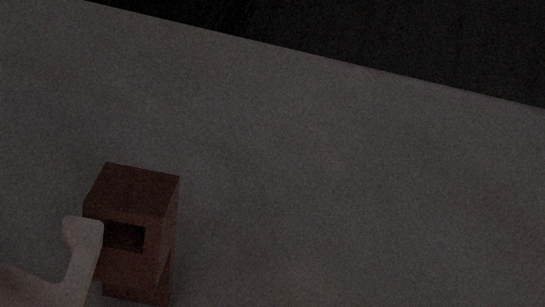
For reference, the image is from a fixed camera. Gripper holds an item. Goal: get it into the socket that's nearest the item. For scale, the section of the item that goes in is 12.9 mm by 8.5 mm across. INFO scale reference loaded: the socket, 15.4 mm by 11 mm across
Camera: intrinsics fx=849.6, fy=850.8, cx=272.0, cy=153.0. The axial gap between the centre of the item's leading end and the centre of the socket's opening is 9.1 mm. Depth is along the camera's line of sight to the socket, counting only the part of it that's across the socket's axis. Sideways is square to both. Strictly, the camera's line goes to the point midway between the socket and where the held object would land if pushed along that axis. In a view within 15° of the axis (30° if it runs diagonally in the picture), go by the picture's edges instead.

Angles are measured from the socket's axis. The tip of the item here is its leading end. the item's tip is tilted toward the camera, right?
yes
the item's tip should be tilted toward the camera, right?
no
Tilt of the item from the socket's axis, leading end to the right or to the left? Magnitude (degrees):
7 degrees left
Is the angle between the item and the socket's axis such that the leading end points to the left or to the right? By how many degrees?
7 degrees left
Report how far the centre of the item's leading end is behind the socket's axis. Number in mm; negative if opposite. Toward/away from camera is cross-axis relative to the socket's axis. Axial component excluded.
-4.5
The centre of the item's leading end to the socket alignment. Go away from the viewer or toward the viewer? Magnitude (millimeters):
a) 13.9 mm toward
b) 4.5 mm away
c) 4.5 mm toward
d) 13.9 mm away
b
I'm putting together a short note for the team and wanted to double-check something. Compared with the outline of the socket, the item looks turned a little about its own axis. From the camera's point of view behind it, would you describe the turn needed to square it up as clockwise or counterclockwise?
Counterclockwise
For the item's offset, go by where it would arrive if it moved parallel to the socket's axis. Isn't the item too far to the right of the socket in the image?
No
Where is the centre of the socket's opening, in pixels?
[120, 236]
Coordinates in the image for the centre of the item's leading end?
[84, 226]
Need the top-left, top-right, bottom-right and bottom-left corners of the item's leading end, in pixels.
[65, 213], [104, 221], [103, 238], [64, 231]
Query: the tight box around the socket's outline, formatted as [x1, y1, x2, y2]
[97, 218, 145, 254]
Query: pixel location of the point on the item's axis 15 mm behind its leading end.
[72, 263]
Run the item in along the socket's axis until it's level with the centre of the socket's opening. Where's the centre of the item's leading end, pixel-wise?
[93, 210]
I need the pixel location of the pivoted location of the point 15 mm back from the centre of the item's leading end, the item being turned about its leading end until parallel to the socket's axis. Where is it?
[69, 254]
